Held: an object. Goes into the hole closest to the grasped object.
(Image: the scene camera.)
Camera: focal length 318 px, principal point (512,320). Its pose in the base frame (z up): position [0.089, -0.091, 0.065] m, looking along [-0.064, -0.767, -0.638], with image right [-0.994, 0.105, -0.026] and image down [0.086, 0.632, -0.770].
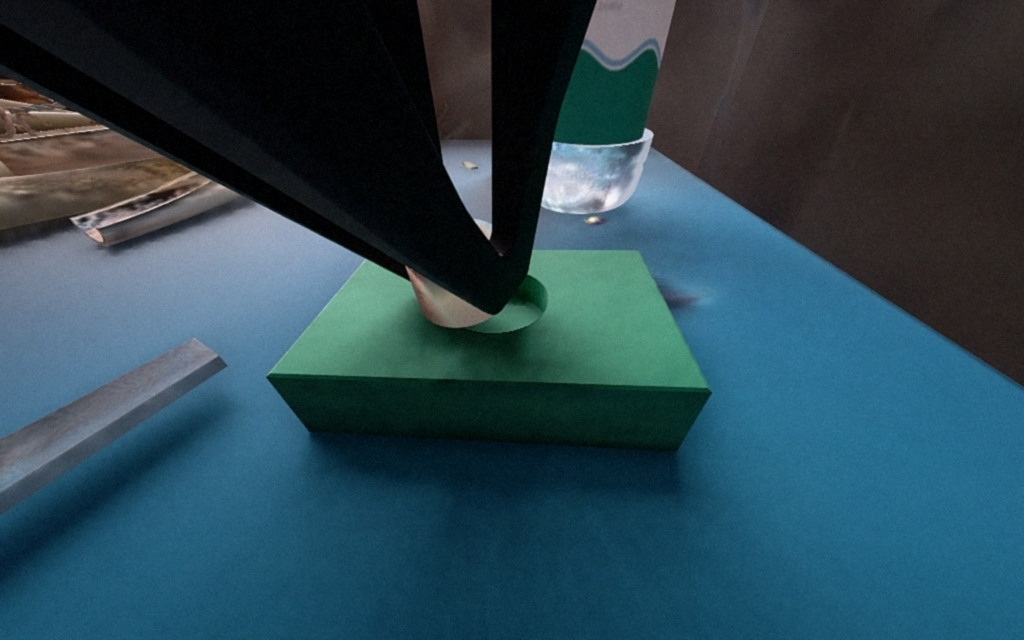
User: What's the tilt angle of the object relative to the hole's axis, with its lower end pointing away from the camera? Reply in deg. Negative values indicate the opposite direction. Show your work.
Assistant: If it were straight, the object would be seen about 55° from end-on
It's seen about 52° from end-on
Its top leans 55 - 52 = 3° towards the camera, so its lower end points away from the camera
So: 3

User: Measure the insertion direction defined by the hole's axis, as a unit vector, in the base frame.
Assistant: [0.00, 0.00, -1.00]

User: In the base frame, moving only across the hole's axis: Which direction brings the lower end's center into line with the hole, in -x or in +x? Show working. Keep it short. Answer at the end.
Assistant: Move right ≈ 8.2 mm, along [-1.00, -0.04, 0.00]
Move away from the camera ≈ 0.1 mm, along [0.04, -1.00, 0.00]
x: 8.2 × -1.0 + 0.1 × 0.04 = -8.2 mm
So: -x

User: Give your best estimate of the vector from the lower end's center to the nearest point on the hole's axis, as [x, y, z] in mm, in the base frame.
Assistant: [-8.2, -0.4, 0.0]

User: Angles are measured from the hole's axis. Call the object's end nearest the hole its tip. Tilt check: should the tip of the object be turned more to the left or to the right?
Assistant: left

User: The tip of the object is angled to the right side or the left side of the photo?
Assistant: It is angled to the right side.

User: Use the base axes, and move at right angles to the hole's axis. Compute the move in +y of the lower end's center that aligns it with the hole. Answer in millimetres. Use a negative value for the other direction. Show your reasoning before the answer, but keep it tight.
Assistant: Move right ≈ 8.2 mm, along [-1.00, -0.04, 0.00]
Move away from the camera ≈ 0.1 mm, along [0.04, -1.00, 0.00]
y: 8.2 × -0.04 + 0.1 × -1.0 = -0.4 mm
So: -0.4

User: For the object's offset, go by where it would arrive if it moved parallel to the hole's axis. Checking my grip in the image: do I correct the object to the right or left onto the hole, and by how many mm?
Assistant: Right, 8.2 mm

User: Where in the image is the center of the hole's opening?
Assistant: (495,296)

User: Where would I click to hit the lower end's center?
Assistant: (463,296)

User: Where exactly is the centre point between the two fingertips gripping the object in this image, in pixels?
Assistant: (469,280)

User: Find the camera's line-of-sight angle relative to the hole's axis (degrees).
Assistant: 55°

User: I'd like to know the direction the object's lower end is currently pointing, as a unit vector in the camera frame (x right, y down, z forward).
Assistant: [0.08, 0.72, 0.69]

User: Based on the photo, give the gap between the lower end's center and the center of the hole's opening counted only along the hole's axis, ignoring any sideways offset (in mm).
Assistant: 1.1 mm

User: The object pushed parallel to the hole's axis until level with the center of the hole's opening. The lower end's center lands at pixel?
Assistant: (463,300)

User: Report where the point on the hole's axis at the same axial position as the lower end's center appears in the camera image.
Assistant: (495,293)
